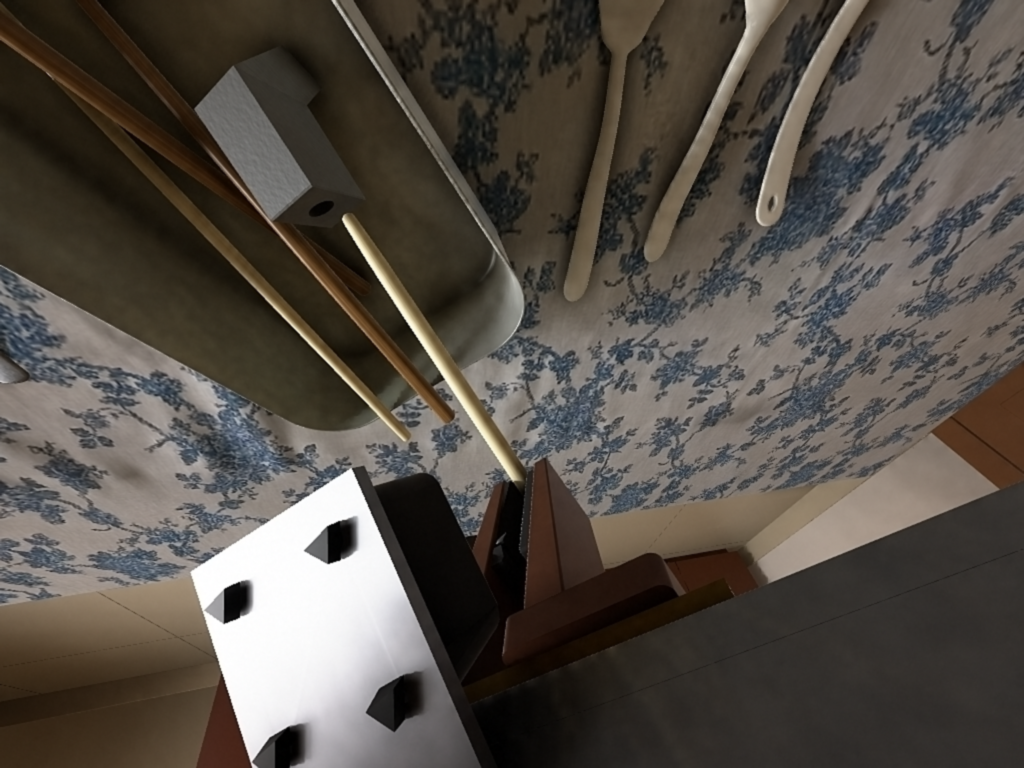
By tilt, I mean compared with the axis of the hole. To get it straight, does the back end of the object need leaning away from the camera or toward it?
Away from the camera
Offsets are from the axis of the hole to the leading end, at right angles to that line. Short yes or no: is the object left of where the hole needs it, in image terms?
No
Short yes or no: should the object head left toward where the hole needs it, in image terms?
Yes
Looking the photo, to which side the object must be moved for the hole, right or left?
Left
